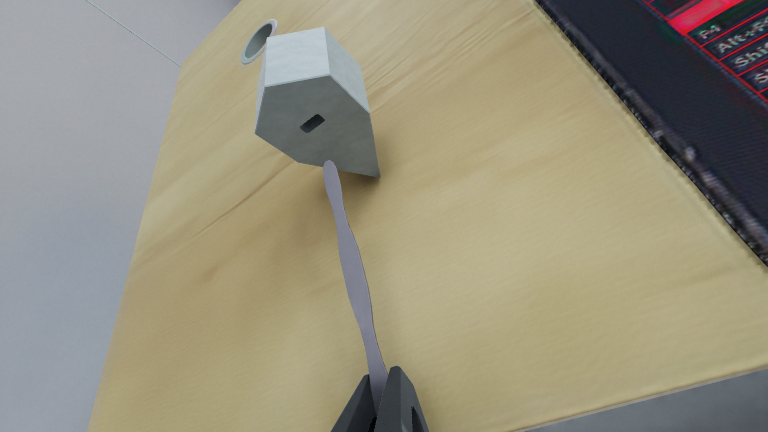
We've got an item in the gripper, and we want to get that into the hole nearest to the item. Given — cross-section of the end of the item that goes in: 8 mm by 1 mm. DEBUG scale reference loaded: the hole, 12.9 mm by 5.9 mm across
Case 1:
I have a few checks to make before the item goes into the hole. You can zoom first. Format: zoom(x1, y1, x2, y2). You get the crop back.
zoom(230, 100, 360, 230)
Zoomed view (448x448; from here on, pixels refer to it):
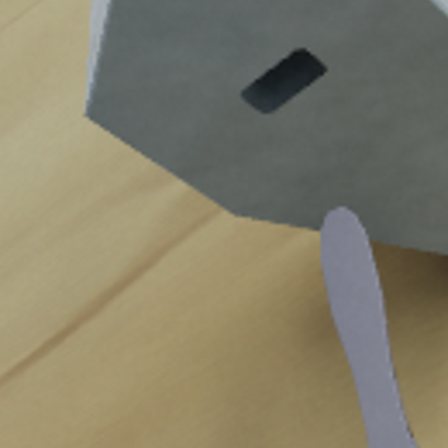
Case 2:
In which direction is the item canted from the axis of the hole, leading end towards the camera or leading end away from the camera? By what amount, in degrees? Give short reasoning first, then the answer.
If it were straight, the item would be seen about 46° from end-on
It's seen about 56° from end-on
Its rear end leans 56 - 46 = 10° away from the camera, so its leading end points towards the camera
=> 10° towards
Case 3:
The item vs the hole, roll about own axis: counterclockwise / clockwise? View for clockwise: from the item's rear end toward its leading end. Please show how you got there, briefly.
Across its leading end, its midline runs from (320, 217) to (348, 202)
Matched to the hole, that would run from (322, 218) to (347, 201)
So it's rolled about 9° clockwise
=> clockwise
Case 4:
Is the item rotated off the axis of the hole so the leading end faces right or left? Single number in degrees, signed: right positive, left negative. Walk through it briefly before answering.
Leading end at (334, 209)
30 mm back along its center line: (379, 397)
If it were straight, that would be at (350, 381)
The difference has a component of 28.7 px right
At about 7.83 px/mm, that's 28.7 / 7.83 = 3.7 mm
Its rear end leans asin(3.7 / 30) = 7° that way, so its leading end points left
=> -7
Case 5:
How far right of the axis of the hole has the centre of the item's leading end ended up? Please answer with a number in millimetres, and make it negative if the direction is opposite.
+5.8
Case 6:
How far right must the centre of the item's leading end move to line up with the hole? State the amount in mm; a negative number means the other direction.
-5.8
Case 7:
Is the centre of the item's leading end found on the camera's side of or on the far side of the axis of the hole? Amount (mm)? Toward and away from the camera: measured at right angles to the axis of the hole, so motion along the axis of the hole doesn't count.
7.0 mm to the far side
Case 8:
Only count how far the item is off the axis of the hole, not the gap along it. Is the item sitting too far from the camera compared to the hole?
Yes
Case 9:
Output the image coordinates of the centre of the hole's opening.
(283, 82)
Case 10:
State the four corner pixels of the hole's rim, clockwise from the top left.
(236, 94), (301, 45), (330, 69), (266, 117)
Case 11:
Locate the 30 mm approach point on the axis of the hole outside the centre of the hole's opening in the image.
(293, 236)
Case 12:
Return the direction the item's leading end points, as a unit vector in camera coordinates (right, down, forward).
[-0.26, -0.88, 0.41]
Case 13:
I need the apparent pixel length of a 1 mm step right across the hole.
7.1
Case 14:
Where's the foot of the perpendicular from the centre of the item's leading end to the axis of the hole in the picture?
(289, 176)
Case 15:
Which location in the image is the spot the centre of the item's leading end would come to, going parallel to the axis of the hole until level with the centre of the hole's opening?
(326, 117)
